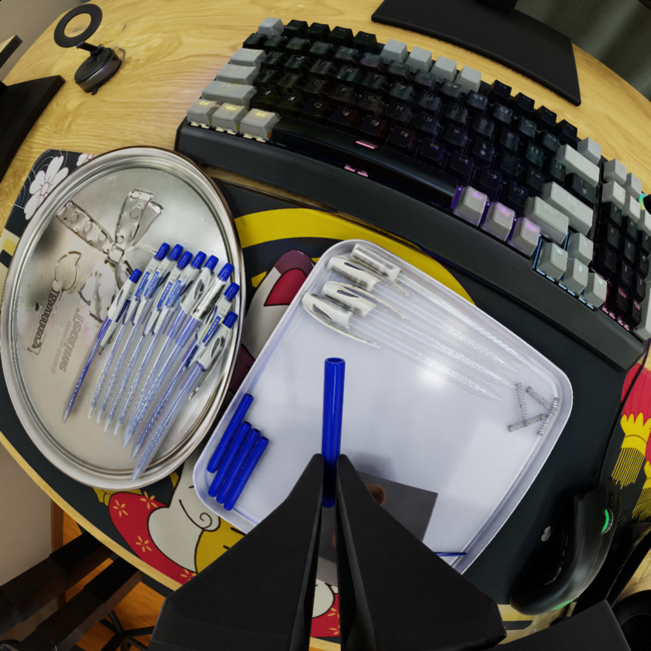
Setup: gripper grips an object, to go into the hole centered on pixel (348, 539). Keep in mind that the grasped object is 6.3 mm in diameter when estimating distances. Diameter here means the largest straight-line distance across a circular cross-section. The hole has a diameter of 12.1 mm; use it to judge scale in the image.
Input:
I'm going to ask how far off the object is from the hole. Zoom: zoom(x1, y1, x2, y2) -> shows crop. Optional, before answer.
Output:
zoom(260, 420, 410, 570)
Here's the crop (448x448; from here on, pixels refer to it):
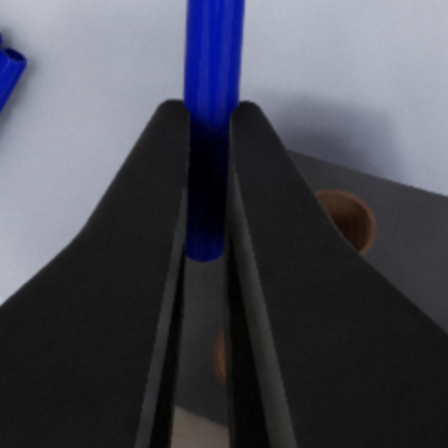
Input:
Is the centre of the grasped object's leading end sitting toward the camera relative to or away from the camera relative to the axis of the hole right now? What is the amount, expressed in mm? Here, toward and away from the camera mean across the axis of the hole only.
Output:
away, 7.6 mm
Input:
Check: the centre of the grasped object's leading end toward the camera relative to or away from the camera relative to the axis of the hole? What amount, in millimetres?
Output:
away, 7.6 mm
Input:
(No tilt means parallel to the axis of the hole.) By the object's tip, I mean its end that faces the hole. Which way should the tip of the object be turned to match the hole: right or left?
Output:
Right
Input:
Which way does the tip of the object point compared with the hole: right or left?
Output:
Left
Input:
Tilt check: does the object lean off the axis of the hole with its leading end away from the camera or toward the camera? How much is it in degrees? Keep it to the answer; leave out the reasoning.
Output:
toward, 17°
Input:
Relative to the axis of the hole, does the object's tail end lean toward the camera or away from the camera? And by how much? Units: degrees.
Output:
away, 17°
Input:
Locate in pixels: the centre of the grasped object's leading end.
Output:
[203, 251]
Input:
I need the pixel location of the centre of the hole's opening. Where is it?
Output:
[264, 355]
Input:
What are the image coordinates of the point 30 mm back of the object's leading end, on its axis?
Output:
[213, 50]
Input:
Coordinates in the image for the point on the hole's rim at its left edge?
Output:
[218, 361]
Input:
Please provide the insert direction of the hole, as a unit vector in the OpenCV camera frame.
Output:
[0.09, 0.87, 0.48]
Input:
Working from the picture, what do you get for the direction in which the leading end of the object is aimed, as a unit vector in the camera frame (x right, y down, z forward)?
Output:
[-0.03, 0.98, 0.19]
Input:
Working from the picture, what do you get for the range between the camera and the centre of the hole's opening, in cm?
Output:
13.5 cm
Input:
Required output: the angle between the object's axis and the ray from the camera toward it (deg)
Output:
47°
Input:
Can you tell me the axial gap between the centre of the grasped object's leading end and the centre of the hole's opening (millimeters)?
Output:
19.0 mm
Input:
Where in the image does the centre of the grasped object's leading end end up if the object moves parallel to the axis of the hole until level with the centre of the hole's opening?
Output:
[214, 313]
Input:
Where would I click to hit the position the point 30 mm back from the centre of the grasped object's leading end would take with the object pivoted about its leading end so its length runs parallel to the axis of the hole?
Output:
[179, 108]
